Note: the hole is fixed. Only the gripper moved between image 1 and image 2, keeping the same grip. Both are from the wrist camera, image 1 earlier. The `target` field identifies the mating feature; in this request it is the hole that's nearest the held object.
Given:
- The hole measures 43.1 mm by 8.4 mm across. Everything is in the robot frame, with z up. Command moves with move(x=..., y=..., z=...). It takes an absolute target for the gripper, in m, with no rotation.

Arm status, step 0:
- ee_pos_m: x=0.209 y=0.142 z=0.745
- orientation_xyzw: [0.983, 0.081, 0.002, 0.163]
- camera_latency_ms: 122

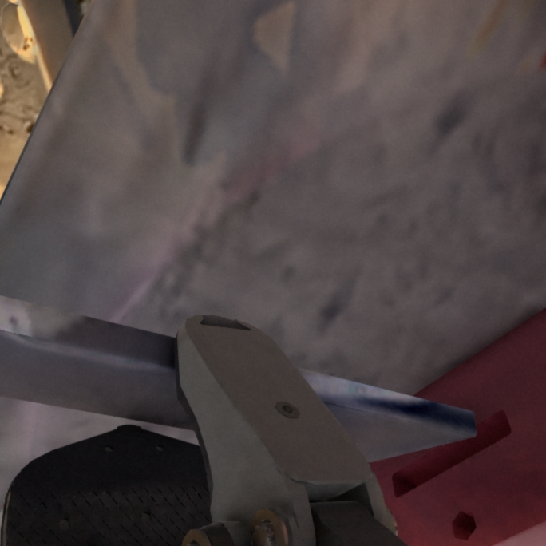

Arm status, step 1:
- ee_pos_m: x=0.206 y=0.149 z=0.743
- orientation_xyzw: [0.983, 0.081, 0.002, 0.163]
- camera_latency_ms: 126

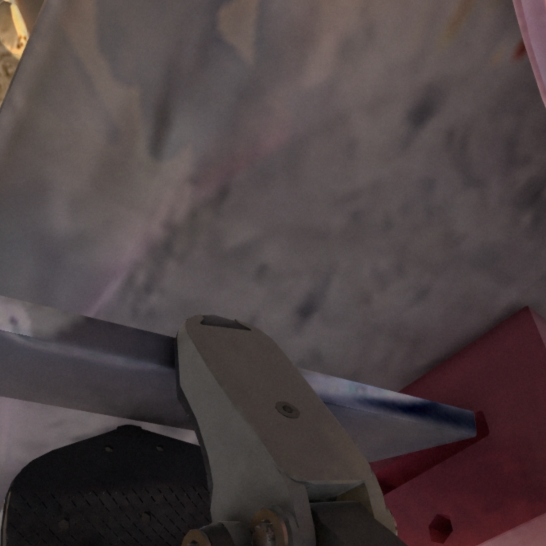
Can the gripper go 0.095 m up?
move(x=0.206, y=0.149, z=0.838)
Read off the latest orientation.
[0.983, 0.081, 0.002, 0.163]
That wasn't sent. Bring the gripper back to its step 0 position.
move(x=0.209, y=0.142, z=0.745)
